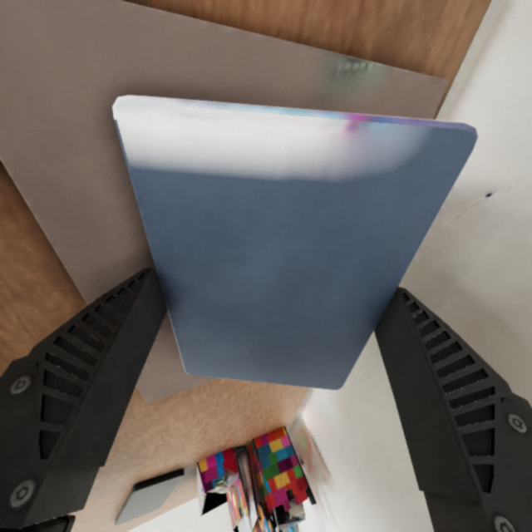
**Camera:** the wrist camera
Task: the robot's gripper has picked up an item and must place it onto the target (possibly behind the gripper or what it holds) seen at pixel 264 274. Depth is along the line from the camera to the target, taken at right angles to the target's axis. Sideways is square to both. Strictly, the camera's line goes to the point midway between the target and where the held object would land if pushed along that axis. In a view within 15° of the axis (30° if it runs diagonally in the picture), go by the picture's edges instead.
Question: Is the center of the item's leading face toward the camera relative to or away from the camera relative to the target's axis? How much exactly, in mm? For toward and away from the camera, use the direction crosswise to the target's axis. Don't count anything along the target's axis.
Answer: toward, 22.5 mm
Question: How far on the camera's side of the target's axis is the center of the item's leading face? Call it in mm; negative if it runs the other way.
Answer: +22.5
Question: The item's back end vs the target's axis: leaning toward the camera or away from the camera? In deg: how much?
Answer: toward, 13 degrees
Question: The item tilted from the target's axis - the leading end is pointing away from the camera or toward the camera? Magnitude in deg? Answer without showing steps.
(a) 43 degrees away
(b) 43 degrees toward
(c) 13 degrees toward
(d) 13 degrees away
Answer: d
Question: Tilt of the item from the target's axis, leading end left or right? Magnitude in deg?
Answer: right, 23 degrees
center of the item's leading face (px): (272, 285)
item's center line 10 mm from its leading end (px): (271, 299)
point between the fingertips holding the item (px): (273, 257)
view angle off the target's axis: 45 degrees
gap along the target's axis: 32.6 mm
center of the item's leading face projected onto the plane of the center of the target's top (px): (252, 252)
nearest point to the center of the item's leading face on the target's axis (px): (284, 308)
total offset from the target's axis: 22.5 mm
